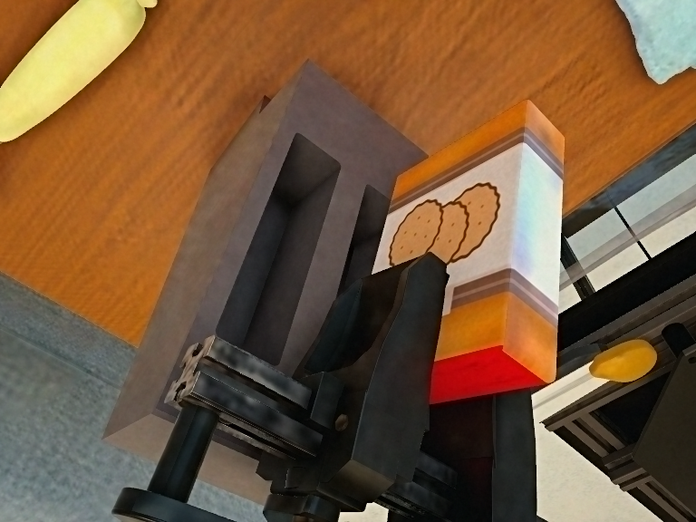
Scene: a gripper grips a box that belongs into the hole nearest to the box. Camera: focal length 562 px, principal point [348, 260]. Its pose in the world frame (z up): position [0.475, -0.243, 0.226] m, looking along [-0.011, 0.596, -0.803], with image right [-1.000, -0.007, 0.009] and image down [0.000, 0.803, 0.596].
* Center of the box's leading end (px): [393, 282]
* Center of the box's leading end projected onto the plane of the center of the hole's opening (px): [374, 291]
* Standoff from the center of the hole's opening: 8.1 mm

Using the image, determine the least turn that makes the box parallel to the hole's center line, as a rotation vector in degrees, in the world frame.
[3, -1, 3]
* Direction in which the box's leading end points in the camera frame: [-0.63, 0.31, 0.71]

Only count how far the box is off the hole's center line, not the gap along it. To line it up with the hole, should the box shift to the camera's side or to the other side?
the camera's side

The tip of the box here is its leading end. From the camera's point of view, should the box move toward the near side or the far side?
Toward the near side.

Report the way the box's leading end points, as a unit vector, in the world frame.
[0.62, 0.68, -0.39]
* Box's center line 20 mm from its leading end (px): [446, 260]
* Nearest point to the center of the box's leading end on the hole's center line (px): [385, 275]

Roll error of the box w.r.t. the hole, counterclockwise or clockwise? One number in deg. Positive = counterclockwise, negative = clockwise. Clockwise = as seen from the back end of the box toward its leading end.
0
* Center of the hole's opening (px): [366, 285]
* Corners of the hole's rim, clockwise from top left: [366, 182], [407, 212], [367, 415], [312, 386]
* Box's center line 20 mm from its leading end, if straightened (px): [444, 254]

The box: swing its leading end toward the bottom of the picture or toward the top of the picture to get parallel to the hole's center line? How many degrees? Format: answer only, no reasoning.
Down, 4°
